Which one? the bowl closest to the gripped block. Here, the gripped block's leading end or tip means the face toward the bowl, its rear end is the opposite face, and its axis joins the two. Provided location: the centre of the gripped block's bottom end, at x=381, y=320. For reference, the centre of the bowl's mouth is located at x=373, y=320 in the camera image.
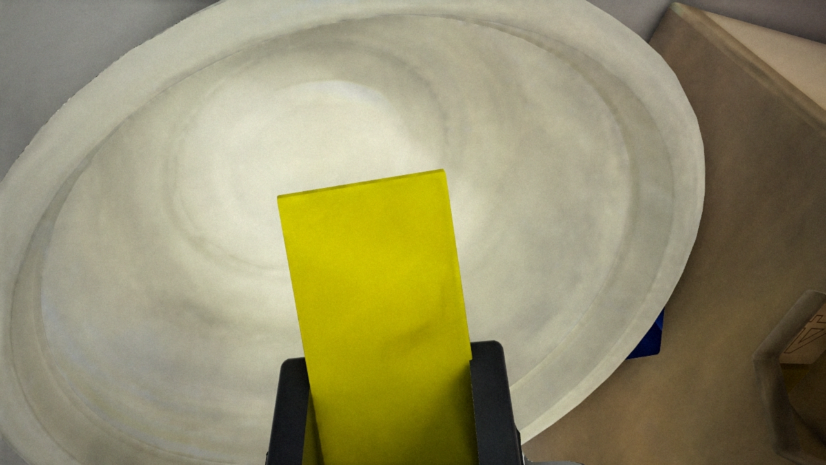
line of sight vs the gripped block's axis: 36.4°
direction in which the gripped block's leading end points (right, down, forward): [-0.16, -0.49, 0.86]
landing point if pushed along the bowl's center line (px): x=365, y=280
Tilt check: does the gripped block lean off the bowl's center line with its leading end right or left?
right
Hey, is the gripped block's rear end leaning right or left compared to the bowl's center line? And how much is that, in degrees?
left, 5.4°
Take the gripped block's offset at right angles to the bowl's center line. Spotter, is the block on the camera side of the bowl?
Yes
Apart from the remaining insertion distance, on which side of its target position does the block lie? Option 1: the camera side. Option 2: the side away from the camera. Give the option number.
1
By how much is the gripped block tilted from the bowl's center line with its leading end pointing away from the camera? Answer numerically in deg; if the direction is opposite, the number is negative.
13.9
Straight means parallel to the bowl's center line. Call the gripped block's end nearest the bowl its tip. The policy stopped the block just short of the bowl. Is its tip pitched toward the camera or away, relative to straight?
Its tip is pitched away from the camera.
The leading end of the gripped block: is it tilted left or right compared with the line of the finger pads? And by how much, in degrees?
left, 8.7°
